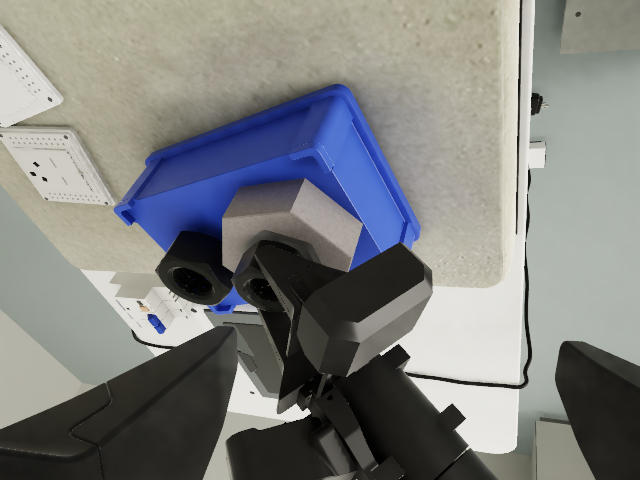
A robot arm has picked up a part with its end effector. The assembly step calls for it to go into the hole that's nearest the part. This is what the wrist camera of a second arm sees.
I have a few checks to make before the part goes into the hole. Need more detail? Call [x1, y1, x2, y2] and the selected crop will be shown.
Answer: [190, 180, 340, 330]
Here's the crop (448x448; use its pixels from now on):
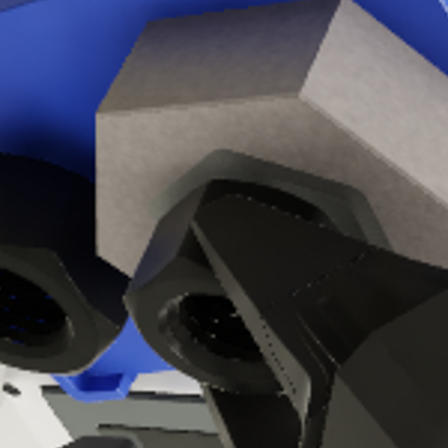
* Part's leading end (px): (263, 243)
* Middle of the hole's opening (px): (278, 246)
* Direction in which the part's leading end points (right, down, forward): [0.24, -0.72, 0.65]
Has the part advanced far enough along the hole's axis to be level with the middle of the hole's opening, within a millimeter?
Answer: Yes
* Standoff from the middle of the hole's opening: 1 mm
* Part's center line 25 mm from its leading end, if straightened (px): (225, 331)
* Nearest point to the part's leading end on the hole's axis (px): (277, 249)
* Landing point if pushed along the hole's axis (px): (264, 240)
